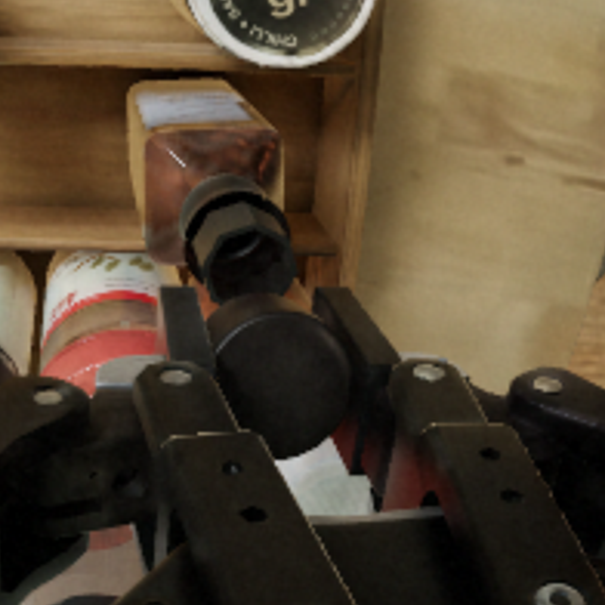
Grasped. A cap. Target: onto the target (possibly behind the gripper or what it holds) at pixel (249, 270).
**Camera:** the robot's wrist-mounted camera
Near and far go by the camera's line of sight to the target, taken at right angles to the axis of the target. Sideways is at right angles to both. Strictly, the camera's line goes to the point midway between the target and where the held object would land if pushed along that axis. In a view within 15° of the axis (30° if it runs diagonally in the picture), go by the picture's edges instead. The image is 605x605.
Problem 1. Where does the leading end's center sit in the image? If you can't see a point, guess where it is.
(257, 358)
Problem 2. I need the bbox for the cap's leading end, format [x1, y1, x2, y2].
[190, 292, 322, 422]
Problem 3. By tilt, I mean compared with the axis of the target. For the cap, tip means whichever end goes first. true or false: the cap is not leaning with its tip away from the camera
false
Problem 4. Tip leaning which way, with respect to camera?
Away from the camera.
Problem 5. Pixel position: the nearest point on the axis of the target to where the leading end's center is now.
(275, 321)
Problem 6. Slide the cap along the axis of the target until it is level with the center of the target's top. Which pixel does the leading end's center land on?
(234, 303)
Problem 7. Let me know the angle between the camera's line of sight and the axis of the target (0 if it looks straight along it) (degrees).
24°
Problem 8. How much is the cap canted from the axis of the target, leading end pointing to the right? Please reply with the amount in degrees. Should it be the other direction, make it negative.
-5
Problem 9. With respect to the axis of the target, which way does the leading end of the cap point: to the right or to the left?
Left
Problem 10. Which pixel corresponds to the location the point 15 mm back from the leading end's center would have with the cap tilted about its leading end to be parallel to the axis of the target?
(273, 397)
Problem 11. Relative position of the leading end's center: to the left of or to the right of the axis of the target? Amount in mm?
Left, 5.9 mm
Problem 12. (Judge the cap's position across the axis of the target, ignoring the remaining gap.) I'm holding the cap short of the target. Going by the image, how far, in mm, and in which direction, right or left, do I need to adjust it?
5.9 mm, right
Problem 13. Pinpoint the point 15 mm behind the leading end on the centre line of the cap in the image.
(274, 380)
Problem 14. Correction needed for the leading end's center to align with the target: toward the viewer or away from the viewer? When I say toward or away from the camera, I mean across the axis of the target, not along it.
Toward
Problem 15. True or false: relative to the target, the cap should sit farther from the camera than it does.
False
